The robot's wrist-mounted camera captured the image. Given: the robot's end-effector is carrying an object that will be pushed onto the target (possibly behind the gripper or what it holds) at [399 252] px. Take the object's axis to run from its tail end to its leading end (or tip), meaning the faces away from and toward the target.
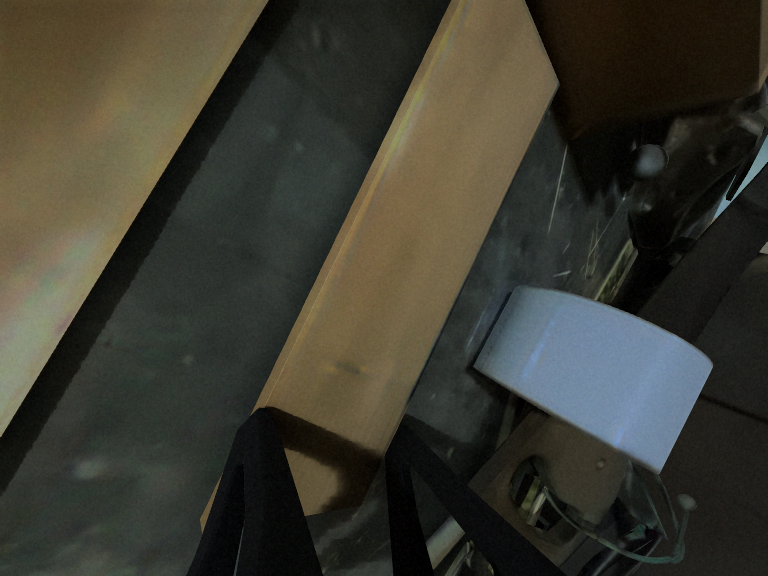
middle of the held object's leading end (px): (406,264)
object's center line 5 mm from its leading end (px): (414,267)
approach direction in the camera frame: [-0.58, -0.29, 0.76]
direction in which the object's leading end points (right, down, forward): [-0.58, -0.27, 0.77]

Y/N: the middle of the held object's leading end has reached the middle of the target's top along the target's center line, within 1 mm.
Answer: no
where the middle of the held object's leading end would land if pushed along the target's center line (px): (396,261)

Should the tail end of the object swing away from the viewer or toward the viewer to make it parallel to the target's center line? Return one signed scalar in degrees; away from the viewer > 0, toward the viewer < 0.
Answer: 0

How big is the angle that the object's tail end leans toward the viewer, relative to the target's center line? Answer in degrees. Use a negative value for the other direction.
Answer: 0

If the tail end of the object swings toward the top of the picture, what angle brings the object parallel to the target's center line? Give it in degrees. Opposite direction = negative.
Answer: -1

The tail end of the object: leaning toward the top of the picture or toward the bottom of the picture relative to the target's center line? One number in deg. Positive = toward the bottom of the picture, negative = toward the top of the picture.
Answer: -1
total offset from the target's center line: 4 mm
